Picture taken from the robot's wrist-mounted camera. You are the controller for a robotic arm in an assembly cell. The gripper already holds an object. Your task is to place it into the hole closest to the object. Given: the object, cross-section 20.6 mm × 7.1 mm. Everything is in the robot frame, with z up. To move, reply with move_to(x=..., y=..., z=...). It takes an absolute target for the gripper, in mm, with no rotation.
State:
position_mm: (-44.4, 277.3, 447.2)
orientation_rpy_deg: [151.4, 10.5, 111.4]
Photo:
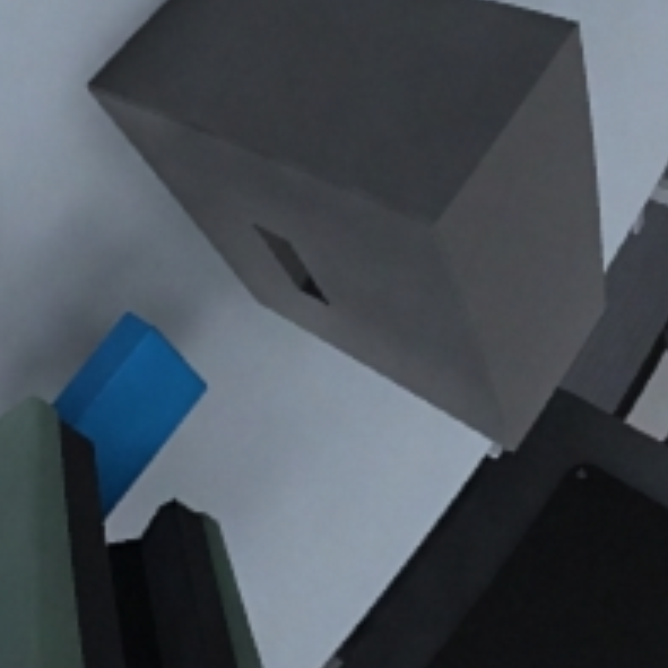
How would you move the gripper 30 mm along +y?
move_to(x=-44.4, y=307.3, z=447.2)
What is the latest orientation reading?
[151.4, 10.5, 111.4]
